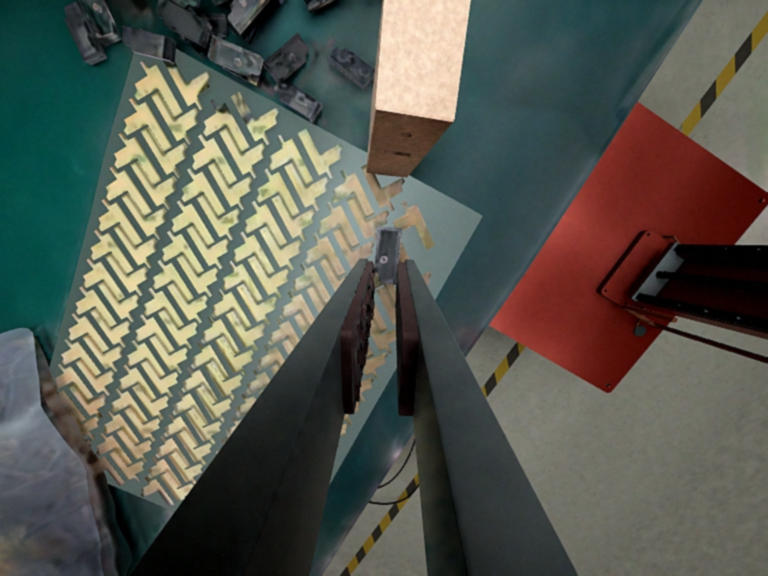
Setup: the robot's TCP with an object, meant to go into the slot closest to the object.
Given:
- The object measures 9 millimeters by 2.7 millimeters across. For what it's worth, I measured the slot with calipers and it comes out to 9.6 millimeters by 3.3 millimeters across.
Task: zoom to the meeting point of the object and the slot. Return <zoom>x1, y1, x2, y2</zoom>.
<zoom>280, 100, 520, 340</zoom>
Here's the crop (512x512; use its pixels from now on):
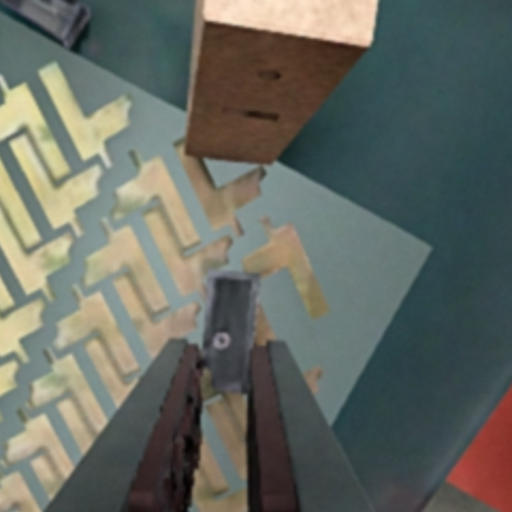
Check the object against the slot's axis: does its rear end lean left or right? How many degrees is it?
0.6° right
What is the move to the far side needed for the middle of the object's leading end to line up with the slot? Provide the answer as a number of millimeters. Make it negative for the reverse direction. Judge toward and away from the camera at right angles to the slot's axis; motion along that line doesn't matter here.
3
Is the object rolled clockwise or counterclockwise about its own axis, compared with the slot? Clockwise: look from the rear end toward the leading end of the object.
counterclockwise
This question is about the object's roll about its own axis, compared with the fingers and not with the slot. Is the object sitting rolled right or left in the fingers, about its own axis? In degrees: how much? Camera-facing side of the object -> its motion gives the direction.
6.0° left
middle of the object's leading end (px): [234, 271]
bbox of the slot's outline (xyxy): [220, 106, 280, 121]
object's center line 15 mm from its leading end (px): [226, 358]
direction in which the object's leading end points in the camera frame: [0.09, -0.98, -0.18]
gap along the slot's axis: 26 mm
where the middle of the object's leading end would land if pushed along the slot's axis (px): [250, 107]
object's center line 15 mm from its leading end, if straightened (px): [225, 357]
